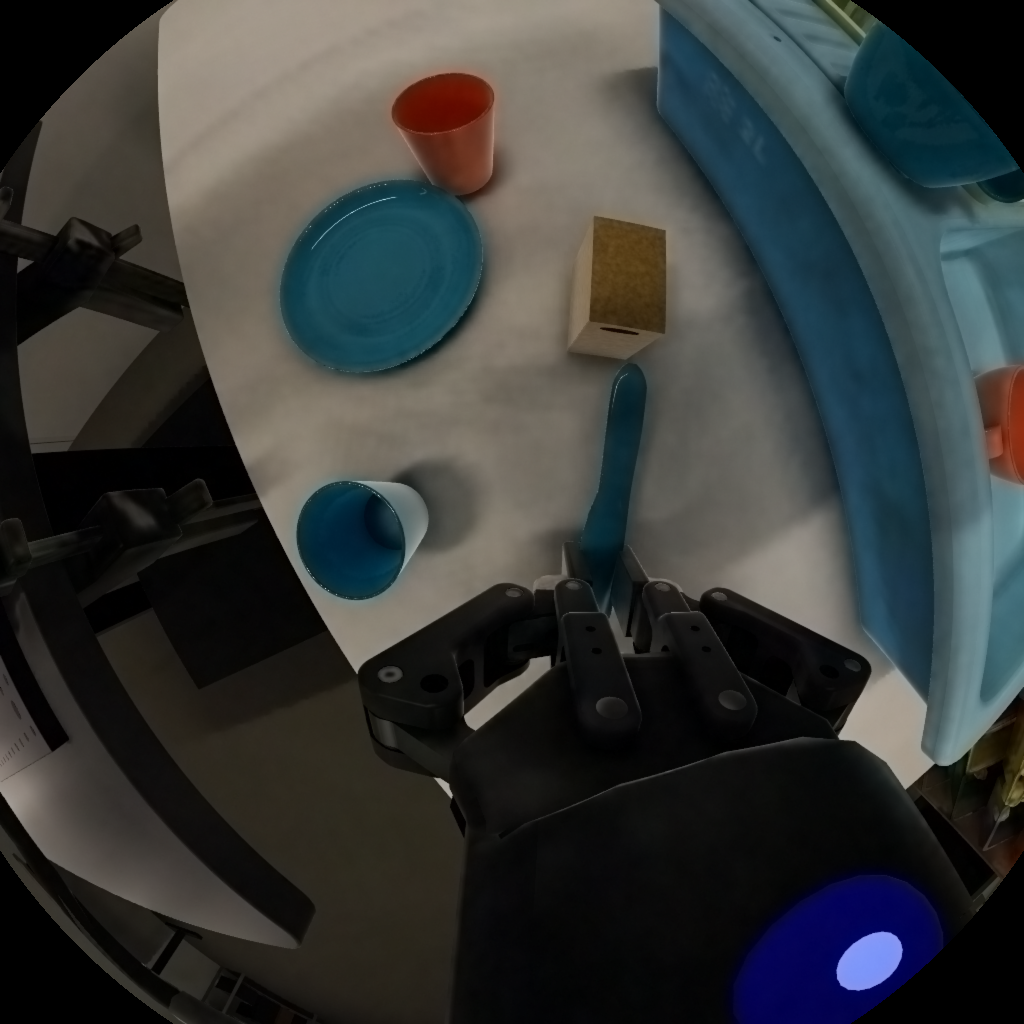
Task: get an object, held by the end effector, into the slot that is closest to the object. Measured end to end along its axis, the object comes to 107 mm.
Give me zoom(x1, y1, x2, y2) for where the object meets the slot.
zoom(530, 320, 730, 520)
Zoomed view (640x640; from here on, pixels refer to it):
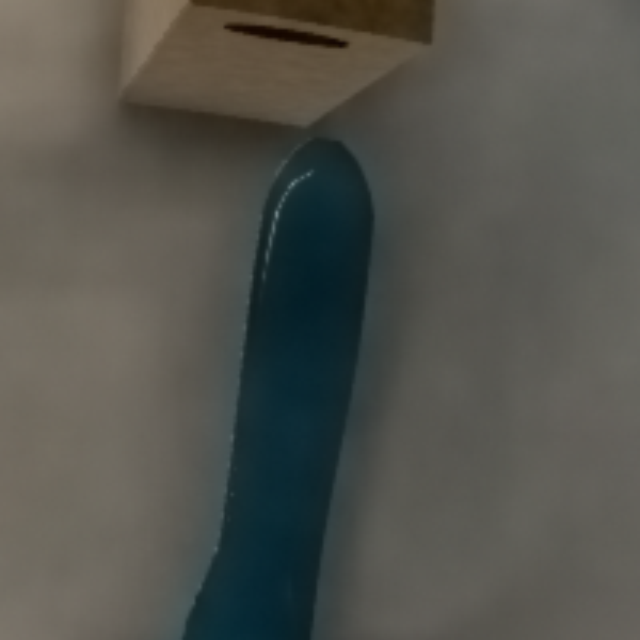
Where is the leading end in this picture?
[327, 139]
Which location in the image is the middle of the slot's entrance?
[287, 35]
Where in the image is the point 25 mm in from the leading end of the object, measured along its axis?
[300, 363]
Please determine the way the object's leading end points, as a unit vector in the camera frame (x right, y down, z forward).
[0.08, -0.94, -0.33]
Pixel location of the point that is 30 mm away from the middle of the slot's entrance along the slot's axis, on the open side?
[269, 308]
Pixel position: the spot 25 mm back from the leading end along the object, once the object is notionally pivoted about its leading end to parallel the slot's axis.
[310, 365]
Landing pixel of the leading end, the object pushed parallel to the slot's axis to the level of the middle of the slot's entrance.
[331, 50]
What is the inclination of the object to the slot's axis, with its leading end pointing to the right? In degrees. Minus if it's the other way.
+3
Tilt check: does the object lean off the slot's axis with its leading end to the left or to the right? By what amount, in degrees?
right, 3 degrees
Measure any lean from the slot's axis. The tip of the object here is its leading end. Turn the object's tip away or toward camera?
away
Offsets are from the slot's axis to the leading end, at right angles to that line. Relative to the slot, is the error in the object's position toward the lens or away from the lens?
Away from the lens
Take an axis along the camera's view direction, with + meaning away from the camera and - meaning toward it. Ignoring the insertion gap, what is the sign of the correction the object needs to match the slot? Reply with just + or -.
-
